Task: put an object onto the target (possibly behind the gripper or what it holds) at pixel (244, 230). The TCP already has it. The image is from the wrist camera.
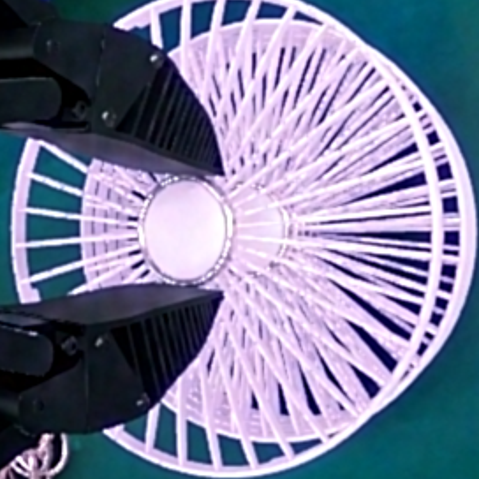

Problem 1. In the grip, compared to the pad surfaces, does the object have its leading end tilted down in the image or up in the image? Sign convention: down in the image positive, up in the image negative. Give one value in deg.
0
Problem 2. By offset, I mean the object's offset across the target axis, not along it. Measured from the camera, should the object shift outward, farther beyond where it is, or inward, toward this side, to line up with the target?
Inward
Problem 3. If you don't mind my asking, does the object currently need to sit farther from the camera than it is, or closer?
closer
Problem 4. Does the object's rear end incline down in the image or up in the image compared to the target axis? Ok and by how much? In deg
up, 1°
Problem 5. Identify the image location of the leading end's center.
x=203, y=231
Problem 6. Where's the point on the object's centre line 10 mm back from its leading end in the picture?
x=186, y=230
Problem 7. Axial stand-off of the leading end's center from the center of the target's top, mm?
22.9 mm
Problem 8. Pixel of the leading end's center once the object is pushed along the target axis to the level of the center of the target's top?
x=236, y=231
